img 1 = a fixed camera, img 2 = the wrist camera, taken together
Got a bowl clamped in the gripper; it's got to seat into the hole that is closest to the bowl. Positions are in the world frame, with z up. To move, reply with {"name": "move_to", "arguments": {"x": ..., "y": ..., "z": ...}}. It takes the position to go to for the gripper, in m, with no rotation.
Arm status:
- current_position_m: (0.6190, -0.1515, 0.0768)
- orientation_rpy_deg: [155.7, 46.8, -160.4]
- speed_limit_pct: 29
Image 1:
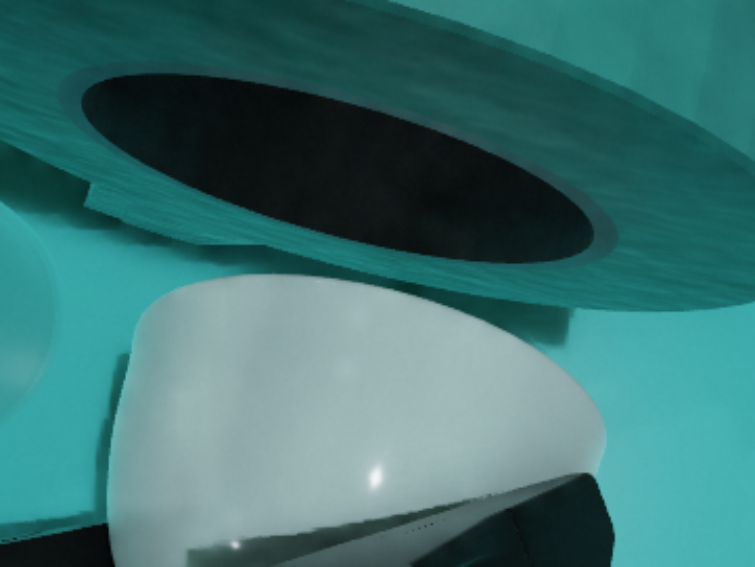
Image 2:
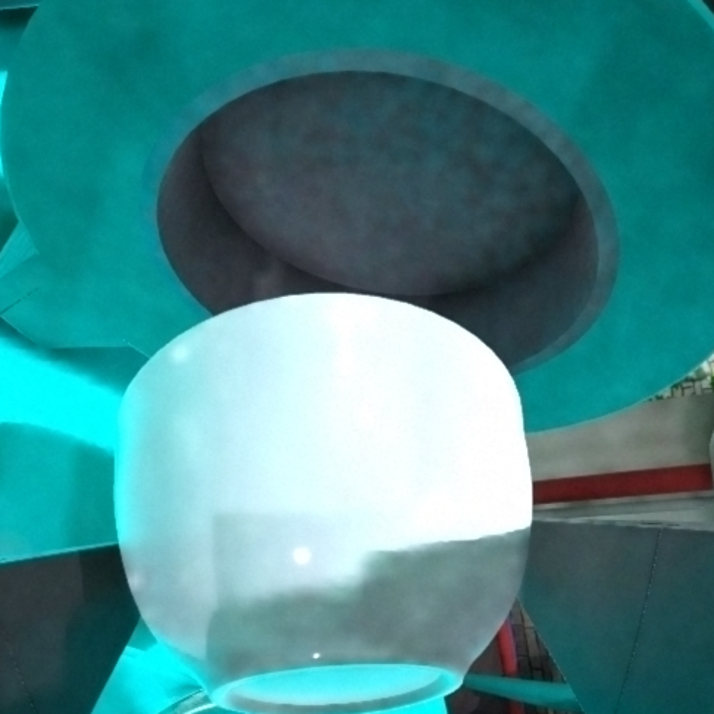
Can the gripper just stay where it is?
{"name": "move_to", "arguments": {"x": 0.6190, "y": -0.1515, "z": 0.0768}}
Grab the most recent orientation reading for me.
[155.7, 46.8, -160.4]
